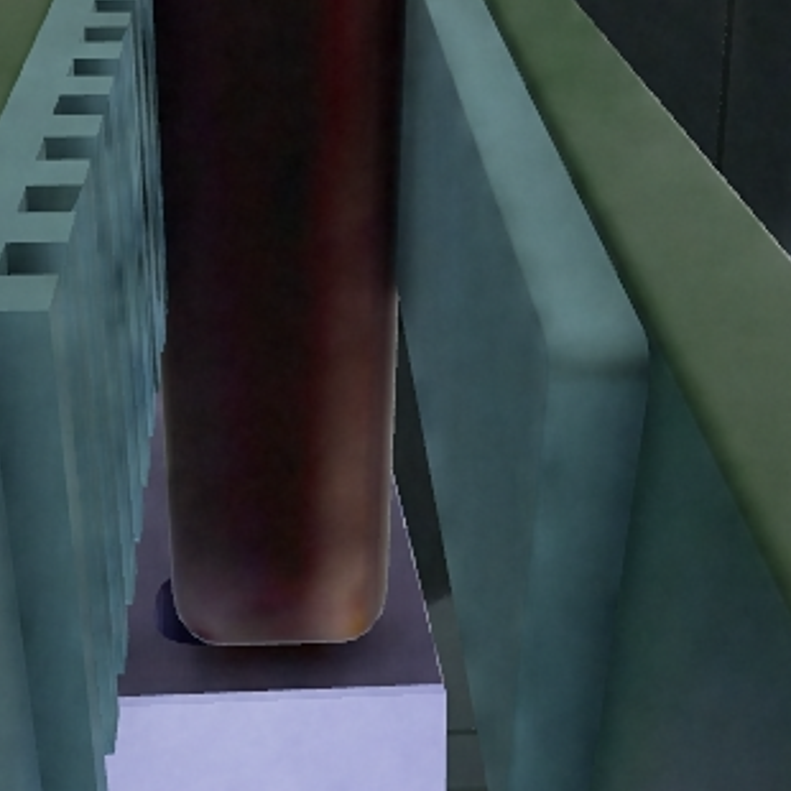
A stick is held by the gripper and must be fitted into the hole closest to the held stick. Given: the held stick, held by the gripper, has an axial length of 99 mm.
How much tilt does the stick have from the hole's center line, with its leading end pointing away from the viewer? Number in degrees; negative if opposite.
15
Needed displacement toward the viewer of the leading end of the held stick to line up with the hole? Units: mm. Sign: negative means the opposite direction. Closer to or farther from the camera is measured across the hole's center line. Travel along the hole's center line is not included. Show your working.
Leading end at (281, 612), hole at (260, 601)
Gap along the axis ≈ 2.0 mm
Pushed straight in, it lands at (281, 636)
Its miss has a component of 35.5 px toward the viewer
Scale that way ≈ 6.91 px/mm
Offset = 35.5 / 6.91 = 5.1 mm
Final answer: -5.1
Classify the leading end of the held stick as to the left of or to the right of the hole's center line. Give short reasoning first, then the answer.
Leading end at (281, 612), hole at (260, 601)
Gap along the axis ≈ 2.0 mm
Pushed straight in, it lands at (281, 636)
Its miss has a component of 21.1 px to the right
Scale that way ≈ 12.57 px/mm
Offset = 21.1 / 12.57 = 1.7 mm
Final answer: right
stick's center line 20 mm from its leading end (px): (279, 400)
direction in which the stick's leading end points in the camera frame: [-0.01, 0.91, 0.41]
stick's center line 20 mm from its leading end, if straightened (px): (279, 365)
